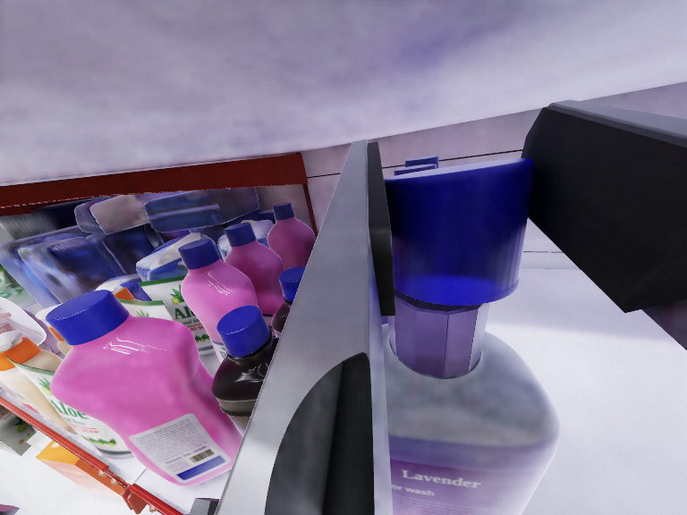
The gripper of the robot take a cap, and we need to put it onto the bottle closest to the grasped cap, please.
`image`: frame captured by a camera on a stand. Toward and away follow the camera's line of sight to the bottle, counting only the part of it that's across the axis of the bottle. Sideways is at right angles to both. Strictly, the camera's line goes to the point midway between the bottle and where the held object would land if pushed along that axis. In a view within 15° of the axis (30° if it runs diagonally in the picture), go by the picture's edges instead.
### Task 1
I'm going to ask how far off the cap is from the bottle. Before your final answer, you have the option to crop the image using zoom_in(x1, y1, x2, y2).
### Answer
zoom_in(330, 130, 590, 390)
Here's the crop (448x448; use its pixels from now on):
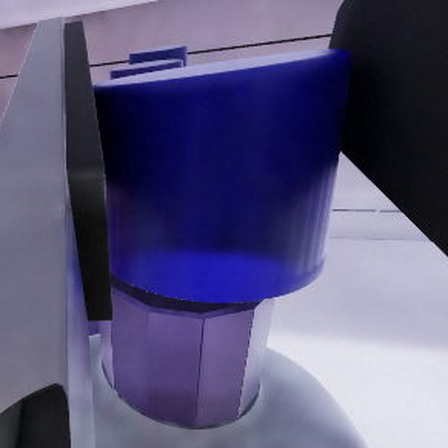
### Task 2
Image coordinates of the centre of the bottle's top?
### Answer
(178, 262)
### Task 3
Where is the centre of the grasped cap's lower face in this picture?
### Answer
(198, 245)
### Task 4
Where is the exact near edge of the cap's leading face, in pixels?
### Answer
(197, 302)
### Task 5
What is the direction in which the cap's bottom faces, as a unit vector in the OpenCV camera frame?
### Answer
[0.15, 0.92, 0.35]
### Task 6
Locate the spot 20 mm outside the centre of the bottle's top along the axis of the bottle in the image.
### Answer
(182, 168)
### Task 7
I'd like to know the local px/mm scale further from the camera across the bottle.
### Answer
2.7
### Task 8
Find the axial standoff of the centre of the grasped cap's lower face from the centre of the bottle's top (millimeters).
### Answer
3 mm
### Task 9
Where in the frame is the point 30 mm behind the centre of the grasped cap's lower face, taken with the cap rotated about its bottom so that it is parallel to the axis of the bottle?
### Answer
(208, 88)
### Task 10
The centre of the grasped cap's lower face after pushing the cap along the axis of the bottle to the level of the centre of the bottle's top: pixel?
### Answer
(197, 259)
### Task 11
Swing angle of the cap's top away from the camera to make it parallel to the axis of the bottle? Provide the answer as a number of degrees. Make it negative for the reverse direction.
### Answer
-4
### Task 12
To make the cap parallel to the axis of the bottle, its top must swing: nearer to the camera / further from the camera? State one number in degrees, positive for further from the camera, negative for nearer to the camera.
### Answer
-4
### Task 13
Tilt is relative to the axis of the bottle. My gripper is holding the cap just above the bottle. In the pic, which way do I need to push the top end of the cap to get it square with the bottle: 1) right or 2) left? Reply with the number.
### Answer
1
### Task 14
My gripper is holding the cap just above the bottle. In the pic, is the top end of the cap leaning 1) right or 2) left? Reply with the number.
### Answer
2
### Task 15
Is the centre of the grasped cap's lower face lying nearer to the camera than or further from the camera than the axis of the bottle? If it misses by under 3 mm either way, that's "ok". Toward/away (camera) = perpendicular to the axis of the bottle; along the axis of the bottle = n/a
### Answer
ok
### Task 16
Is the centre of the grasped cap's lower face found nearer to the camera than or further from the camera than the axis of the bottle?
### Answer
further
